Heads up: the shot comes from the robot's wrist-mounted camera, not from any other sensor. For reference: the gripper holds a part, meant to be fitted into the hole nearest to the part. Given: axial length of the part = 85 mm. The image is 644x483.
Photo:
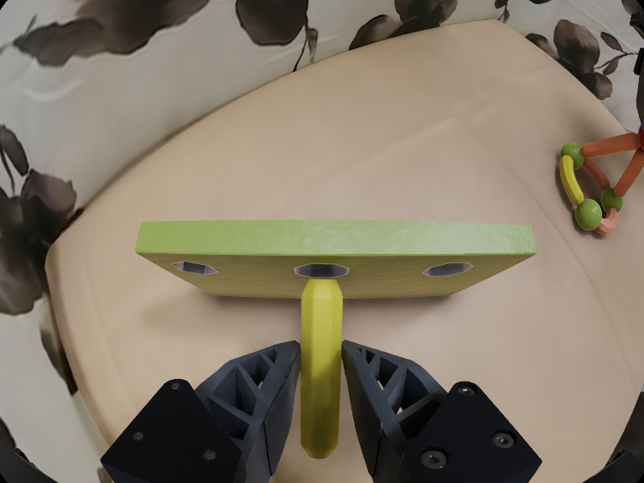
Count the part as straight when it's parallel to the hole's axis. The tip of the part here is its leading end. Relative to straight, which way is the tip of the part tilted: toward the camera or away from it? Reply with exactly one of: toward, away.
toward
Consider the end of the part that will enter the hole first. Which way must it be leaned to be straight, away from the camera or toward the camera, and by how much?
Away from the camera, 12°
